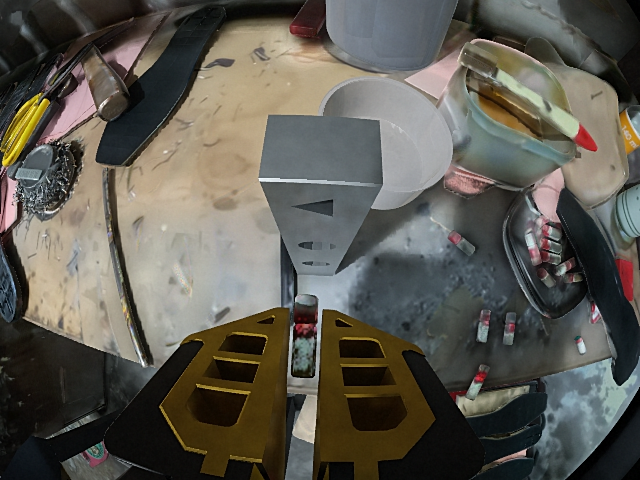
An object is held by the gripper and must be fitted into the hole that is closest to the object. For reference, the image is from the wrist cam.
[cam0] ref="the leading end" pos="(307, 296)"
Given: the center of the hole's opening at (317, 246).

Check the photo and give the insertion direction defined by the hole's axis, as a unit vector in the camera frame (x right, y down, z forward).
[0.04, -0.97, 0.24]
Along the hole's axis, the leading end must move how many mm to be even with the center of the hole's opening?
19 mm
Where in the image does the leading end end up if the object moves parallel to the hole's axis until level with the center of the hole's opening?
(309, 244)
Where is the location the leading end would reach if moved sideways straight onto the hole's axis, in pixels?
(314, 297)
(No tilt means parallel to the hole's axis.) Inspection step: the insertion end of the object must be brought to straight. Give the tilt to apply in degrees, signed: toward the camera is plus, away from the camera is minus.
9.9°
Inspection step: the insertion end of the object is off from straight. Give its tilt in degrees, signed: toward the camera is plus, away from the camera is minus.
-9.9°
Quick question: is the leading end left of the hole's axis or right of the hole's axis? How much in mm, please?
Left, 3 mm
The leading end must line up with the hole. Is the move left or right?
Right
